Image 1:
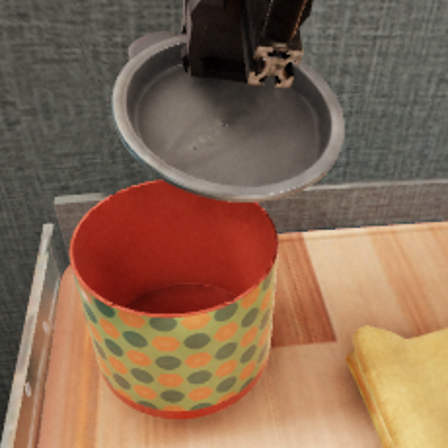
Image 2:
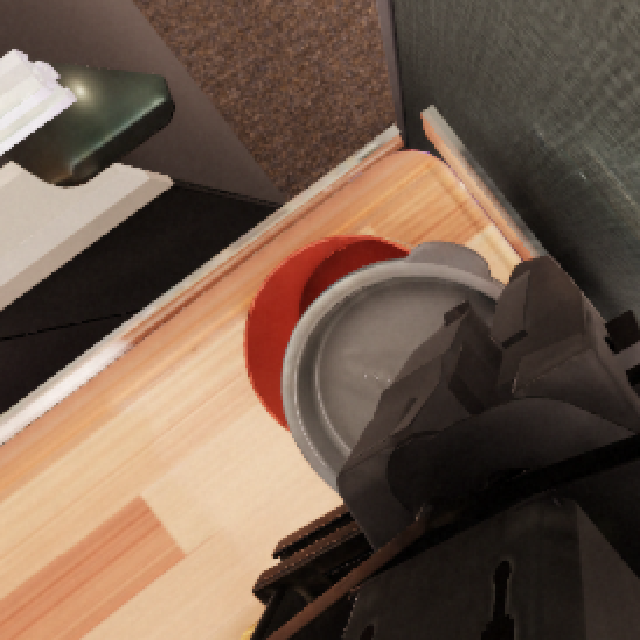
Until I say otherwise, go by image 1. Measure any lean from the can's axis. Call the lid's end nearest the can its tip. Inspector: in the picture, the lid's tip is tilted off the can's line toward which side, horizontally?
Left
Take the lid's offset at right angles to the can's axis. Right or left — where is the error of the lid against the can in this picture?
Right
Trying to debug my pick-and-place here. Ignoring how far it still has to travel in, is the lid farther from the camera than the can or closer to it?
Farther
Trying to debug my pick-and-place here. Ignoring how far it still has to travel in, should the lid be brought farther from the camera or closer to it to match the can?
Closer
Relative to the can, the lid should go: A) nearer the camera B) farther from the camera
A
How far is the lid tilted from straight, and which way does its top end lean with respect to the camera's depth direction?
14 degrees, top end toward the camera
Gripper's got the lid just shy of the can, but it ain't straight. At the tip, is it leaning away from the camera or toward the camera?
Away
